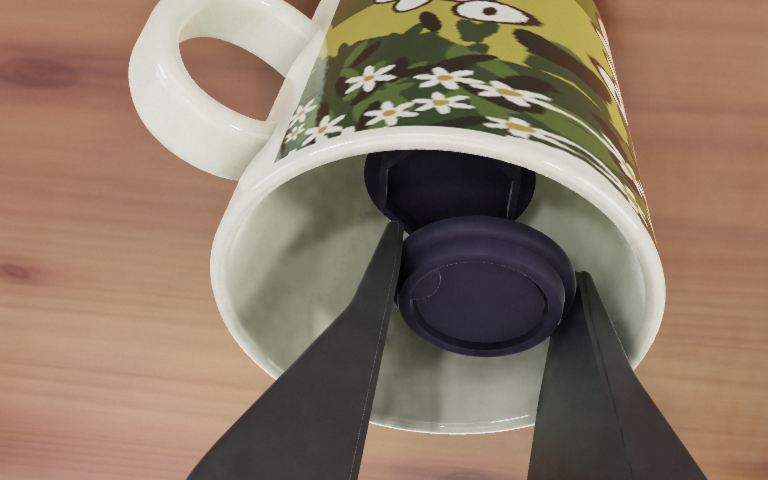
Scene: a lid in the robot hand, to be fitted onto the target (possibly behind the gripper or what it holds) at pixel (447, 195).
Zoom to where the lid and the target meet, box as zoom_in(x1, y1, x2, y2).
zoom_in(320, 40, 740, 460)
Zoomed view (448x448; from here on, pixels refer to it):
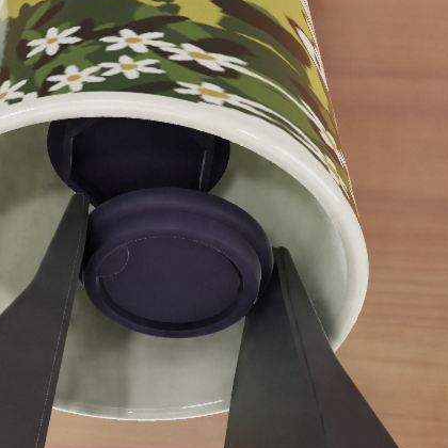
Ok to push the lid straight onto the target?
No. Shift the lid 7.7 mm to the left and 4.8 mm nearer to the camera. Then guide it straight on.
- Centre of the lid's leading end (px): [171, 256]
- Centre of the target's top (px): [136, 166]
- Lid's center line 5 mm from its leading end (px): [170, 277]
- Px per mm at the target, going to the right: 5.2
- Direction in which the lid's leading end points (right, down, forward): [0.13, -0.73, 0.67]
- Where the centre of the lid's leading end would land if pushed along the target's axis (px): [175, 187]
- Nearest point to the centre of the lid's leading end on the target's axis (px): [130, 235]
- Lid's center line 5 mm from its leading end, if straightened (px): [170, 277]
